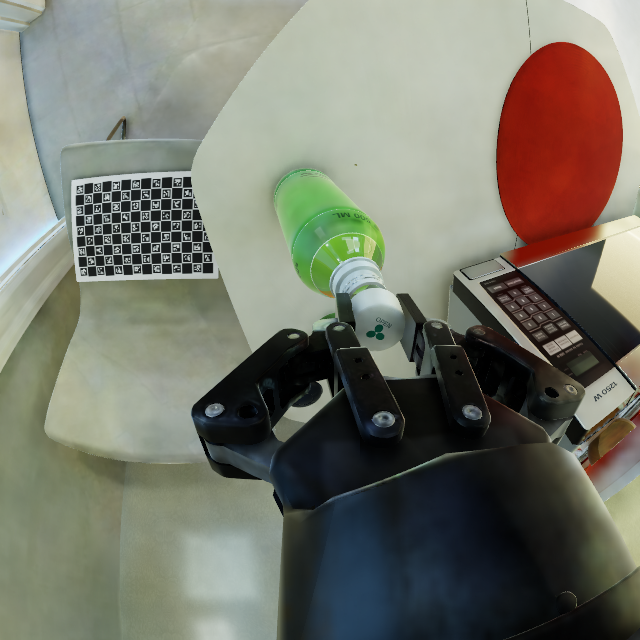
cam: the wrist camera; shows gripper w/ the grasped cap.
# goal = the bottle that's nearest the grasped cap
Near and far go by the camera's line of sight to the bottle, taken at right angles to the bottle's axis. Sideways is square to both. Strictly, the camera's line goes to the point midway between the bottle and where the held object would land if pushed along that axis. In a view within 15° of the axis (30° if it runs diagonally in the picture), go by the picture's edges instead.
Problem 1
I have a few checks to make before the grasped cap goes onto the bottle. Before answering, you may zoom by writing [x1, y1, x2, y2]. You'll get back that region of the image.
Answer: [310, 250, 410, 350]
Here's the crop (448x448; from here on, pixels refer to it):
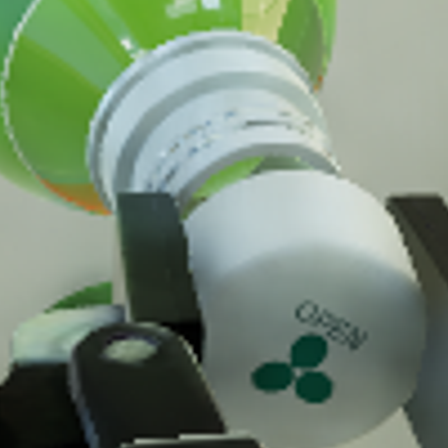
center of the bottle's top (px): (256, 227)
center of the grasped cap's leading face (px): (283, 274)
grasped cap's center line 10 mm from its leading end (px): (295, 320)
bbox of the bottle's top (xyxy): [161, 142, 349, 306]
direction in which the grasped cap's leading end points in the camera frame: [0.00, -0.55, 0.83]
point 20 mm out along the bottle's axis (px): (314, 328)
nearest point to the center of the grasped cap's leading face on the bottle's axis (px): (273, 255)
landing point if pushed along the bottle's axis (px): (266, 245)

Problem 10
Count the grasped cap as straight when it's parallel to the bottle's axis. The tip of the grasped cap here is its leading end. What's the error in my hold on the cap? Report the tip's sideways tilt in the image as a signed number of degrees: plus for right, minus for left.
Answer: 8.2°

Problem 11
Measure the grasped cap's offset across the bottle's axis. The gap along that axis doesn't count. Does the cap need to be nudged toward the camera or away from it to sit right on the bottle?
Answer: Toward it

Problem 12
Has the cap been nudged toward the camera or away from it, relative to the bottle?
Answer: Away from it

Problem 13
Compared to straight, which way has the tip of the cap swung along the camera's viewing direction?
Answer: Away from the camera

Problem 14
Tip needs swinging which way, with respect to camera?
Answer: Toward the camera.
